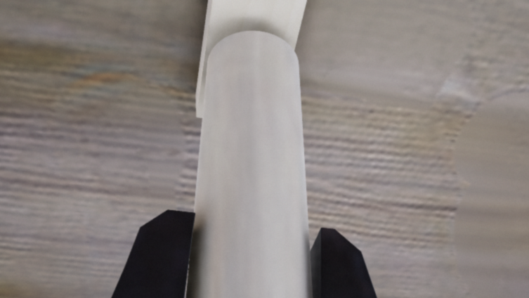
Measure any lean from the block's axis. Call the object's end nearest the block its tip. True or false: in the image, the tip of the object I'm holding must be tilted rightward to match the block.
False
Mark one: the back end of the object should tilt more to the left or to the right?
right
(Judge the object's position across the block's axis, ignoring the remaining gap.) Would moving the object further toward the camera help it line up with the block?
Yes
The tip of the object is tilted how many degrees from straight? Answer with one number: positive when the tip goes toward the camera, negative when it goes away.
+8°
